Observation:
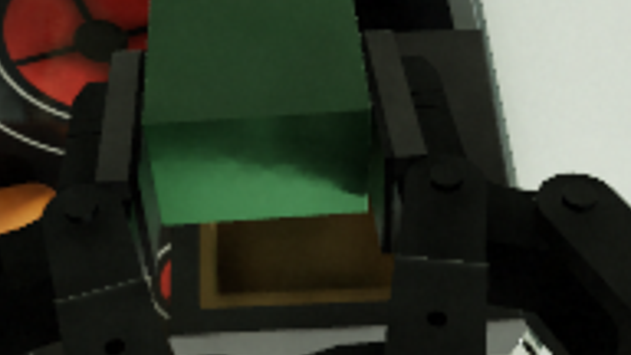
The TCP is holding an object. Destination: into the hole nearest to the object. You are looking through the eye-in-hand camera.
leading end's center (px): (260, 143)
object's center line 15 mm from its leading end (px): (256, 87)
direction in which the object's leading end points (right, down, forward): [0.04, 0.70, 0.72]
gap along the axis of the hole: 27.5 mm
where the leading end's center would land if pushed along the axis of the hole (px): (264, 203)
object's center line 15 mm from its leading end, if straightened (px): (258, 104)

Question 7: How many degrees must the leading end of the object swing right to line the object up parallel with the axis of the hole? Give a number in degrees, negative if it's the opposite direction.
-1

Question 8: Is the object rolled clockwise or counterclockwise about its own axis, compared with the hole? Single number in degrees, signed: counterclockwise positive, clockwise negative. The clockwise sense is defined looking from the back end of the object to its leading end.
+1

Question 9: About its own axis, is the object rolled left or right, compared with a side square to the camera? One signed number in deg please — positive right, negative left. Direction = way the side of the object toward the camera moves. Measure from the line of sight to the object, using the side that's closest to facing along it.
-1

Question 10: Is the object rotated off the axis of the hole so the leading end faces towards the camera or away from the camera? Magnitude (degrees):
16° towards
